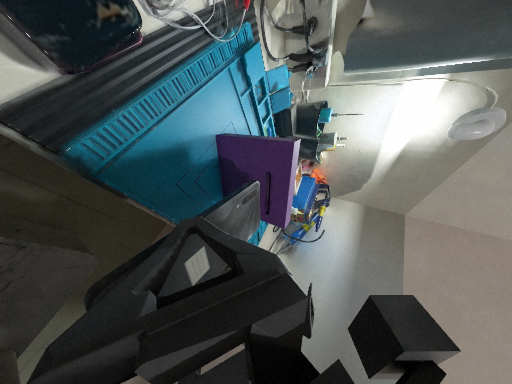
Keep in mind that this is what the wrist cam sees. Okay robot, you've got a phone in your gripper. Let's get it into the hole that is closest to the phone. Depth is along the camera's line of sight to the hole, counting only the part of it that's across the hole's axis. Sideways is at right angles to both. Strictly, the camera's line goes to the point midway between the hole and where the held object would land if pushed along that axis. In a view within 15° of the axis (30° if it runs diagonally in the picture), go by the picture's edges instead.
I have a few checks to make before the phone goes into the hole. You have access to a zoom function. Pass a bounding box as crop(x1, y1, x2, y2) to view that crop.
crop(120, 130, 350, 360)
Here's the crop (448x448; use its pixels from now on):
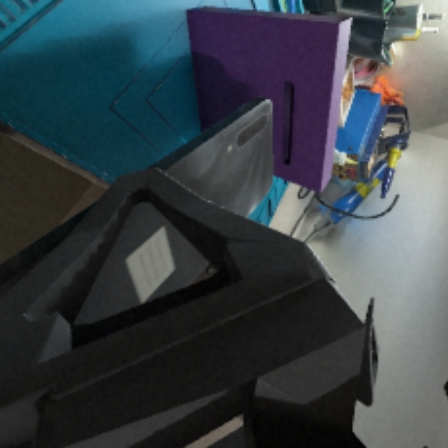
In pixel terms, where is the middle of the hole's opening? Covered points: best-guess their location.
(287, 126)
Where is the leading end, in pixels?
(269, 143)
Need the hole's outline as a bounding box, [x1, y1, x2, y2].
[281, 80, 294, 166]
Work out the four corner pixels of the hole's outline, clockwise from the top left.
(283, 80), (294, 82), (290, 166), (281, 163)
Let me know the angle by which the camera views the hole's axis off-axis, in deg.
38°
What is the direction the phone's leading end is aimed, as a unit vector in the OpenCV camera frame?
[0.51, -0.41, 0.75]
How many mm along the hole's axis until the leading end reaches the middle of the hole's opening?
Hard to tell at this size: probably 20 to 45 mm. A closer look would settle it.
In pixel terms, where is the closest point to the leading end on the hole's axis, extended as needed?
(262, 148)
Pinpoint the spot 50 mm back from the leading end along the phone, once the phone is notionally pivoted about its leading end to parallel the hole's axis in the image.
(223, 184)
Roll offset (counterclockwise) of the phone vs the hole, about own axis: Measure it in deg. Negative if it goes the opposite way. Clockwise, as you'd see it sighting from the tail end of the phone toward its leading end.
1
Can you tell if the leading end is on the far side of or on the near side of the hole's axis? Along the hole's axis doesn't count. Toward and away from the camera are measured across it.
near side
